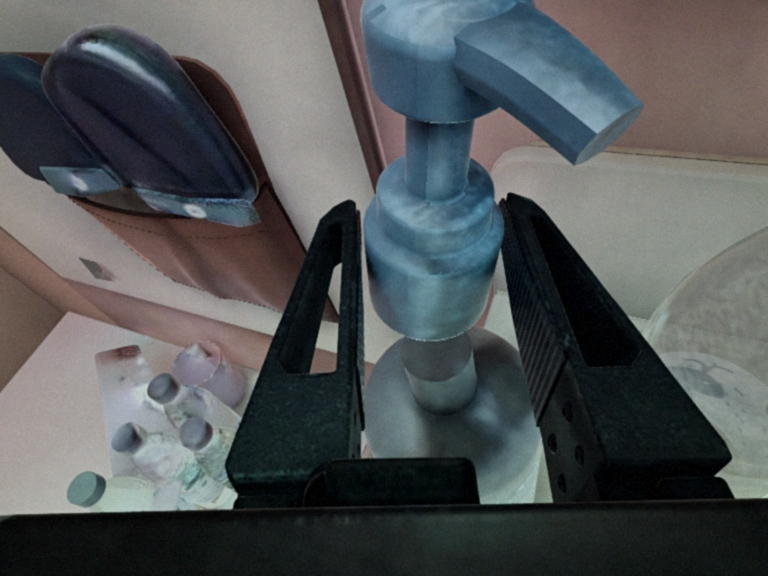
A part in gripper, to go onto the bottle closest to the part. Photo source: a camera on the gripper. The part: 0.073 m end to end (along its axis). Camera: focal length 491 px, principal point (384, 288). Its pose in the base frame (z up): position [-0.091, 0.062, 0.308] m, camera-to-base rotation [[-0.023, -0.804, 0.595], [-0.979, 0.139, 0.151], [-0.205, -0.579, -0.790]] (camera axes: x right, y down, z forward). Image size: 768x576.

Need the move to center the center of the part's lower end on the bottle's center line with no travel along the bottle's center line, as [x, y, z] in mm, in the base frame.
[6.9, 2.8, 0.0]
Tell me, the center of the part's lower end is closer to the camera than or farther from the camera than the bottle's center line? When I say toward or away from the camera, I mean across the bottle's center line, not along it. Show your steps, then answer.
Lower end at (428, 290), bottle at (435, 348)
Gap along the axis ≈ 42.4 mm
Pushed straight on, it lands at (445, 366)
Its miss has a component of 19.9 px closer to the camera
Scale that way ≈ 2.75 px/mm
Offset = 19.9 / 2.75 = 7.2 mm
So: Closer
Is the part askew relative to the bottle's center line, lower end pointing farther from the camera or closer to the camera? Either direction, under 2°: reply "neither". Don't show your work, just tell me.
Farther
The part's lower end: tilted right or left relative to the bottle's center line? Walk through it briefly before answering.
Lower end at (428, 290)
50 mm back along its center line: (439, 121)
If it were straight, that would be at (389, 123)
The difference has a component of 49.0 px right
At about 5.93 px/mm, that's 49.0 / 5.93 = 8.3 mm
Its top leans asin(8.3 / 50) = 10° that way, so its lower end points left
So: Left
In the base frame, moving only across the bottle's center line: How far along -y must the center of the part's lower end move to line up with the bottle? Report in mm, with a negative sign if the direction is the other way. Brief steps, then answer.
Move right ≈ -1.9 mm, along [0.12, -0.99, 0.00]
Move farther from the camera ≈ 7.2 mm, along [0.99, 0.12, 0.00]
y: -1.9 × -0.99 + 7.2 × 0.12 = 2.7 mm
So: -2.7
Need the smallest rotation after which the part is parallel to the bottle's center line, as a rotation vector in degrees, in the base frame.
[-10, 1, 0]
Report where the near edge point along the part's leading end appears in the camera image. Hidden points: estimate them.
(440, 341)
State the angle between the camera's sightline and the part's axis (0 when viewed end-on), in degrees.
35°
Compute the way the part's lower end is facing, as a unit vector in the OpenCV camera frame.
[0.03, 0.57, 0.82]
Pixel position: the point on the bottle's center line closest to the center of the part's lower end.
(415, 270)
